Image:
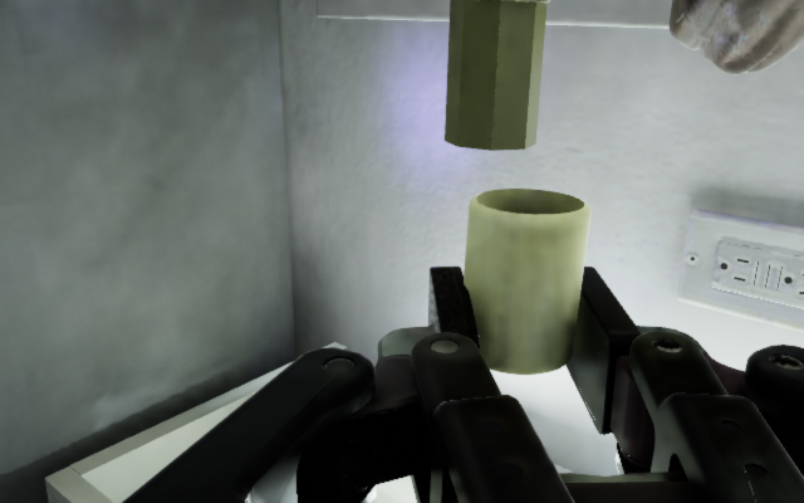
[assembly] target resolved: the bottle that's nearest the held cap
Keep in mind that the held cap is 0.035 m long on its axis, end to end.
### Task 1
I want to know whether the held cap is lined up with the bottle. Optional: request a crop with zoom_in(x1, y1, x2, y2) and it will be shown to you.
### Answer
zoom_in(420, 10, 770, 360)
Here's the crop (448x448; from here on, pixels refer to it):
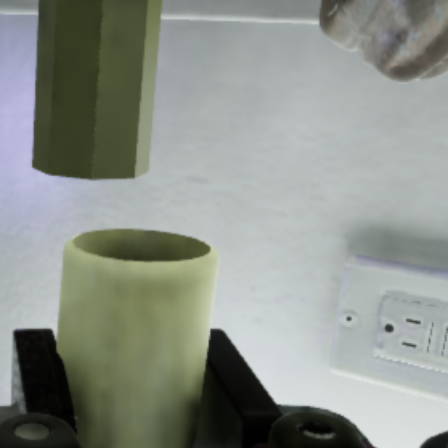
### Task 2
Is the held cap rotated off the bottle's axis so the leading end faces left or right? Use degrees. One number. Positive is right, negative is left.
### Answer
0
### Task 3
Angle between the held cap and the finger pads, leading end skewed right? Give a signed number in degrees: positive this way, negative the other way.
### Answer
1
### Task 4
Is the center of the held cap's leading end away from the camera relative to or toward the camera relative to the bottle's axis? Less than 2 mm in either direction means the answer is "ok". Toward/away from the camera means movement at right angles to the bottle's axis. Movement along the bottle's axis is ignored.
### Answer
Toward
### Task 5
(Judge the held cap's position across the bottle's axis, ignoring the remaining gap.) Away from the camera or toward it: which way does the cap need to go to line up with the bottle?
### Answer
away
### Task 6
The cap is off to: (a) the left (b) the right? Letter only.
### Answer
b
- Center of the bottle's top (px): (89, 169)
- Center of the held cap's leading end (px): (141, 243)
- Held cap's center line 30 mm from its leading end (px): (128, 414)
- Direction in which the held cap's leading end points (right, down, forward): [0.02, -0.95, -0.31]
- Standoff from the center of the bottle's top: 0.8 cm
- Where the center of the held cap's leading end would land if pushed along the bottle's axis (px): (145, 193)
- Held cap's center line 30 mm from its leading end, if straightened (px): (127, 413)
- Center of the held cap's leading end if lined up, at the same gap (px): (86, 214)
